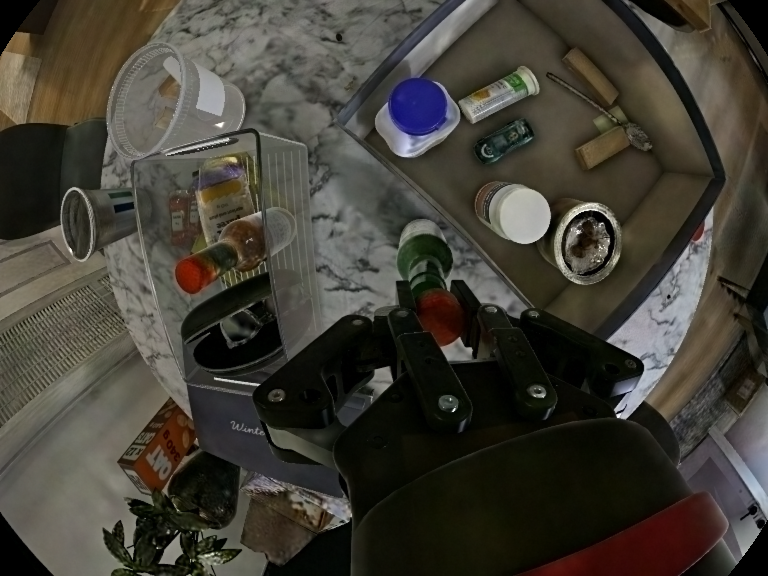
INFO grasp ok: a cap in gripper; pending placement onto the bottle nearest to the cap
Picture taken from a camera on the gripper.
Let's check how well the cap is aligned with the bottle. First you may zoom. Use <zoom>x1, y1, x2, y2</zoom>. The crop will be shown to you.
<zoom>360, 250, 480, 370</zoom>
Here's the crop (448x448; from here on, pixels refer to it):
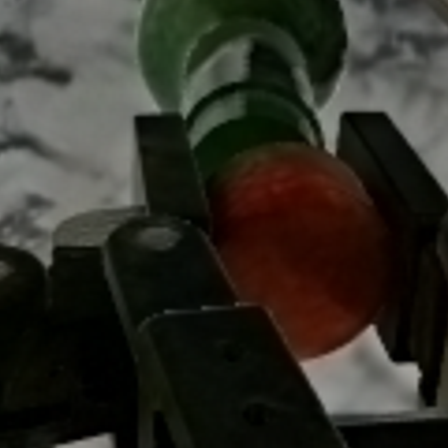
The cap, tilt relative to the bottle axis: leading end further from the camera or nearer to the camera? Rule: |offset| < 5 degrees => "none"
none
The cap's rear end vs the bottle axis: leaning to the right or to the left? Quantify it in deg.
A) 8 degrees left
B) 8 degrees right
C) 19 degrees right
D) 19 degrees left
B
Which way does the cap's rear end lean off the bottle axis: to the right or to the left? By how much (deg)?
8 degrees right
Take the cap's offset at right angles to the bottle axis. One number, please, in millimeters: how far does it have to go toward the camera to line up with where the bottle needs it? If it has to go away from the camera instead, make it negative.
-4.4 mm
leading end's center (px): (278, 227)
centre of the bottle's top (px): (253, 182)
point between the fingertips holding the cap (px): (257, 173)
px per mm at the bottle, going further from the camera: 5.7
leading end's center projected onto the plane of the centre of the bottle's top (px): (268, 154)
